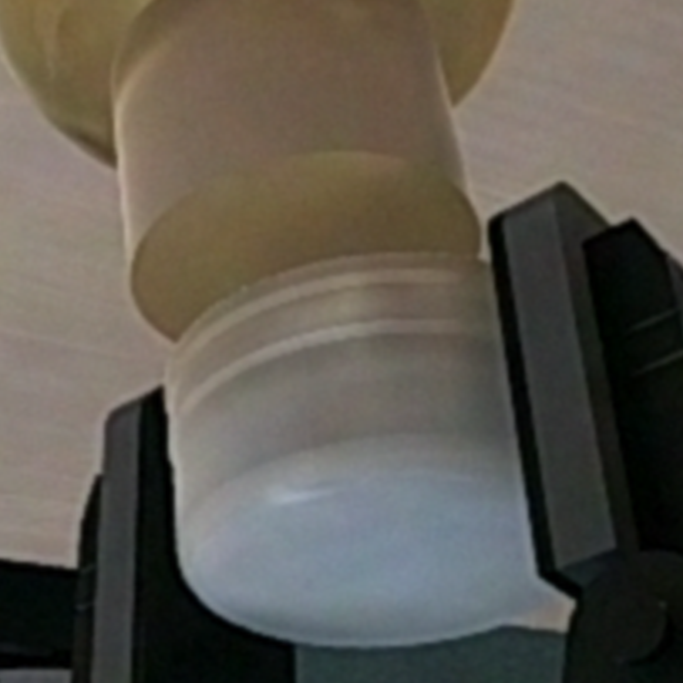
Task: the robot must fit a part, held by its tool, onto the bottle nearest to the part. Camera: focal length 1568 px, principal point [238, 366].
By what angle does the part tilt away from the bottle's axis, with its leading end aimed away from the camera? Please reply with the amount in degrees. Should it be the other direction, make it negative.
0.0
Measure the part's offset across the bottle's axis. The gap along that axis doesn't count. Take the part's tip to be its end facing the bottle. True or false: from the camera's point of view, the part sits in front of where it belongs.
False
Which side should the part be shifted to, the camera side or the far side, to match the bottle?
The camera side, 3.6 mm.
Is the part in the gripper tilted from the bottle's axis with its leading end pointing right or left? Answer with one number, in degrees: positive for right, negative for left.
3.9
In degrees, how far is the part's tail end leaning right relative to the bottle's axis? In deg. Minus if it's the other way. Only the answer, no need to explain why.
-3.9
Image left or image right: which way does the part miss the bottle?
Image right
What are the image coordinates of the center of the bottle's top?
[306, 267]
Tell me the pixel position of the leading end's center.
[375, 374]
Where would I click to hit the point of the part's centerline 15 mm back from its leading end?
[391, 513]
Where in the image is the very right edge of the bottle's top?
[483, 234]
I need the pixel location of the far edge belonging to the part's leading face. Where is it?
[390, 471]
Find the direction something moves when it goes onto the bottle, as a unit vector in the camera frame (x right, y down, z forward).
[-0.12, -0.84, 0.53]
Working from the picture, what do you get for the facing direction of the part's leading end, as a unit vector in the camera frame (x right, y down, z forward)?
[-0.05, -0.85, 0.53]
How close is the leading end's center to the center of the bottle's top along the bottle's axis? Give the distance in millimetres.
11.5 mm
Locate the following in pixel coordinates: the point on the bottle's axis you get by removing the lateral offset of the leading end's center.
[323, 364]
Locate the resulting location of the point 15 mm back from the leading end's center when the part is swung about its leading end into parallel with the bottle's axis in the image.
[401, 511]
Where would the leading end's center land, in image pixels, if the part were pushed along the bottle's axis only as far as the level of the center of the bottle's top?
[357, 279]
